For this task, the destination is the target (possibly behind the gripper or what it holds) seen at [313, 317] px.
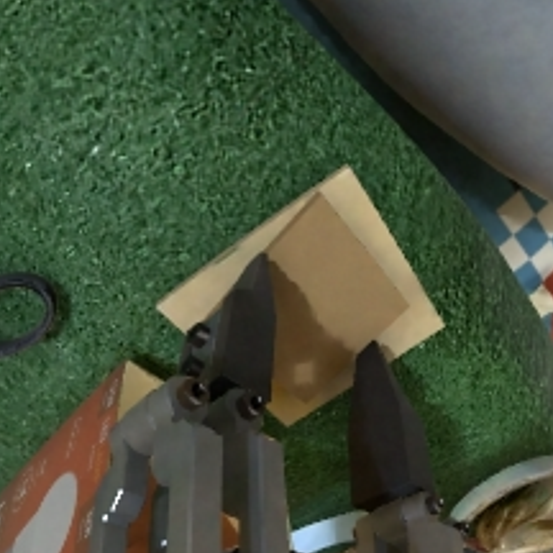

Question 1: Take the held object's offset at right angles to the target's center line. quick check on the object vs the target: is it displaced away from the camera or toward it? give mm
toward the camera, 5.8 mm

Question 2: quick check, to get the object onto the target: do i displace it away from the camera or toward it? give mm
away from the camera, 5.8 mm

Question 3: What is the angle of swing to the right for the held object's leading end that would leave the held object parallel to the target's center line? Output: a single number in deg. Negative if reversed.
1
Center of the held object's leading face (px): (310, 306)
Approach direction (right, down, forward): [-0.22, -0.54, 0.81]
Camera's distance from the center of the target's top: 16.5 cm
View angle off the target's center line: 35°
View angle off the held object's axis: 32°
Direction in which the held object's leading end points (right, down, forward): [-0.23, -0.51, 0.83]
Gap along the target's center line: 0.0017 m
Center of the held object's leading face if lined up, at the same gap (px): (314, 319)
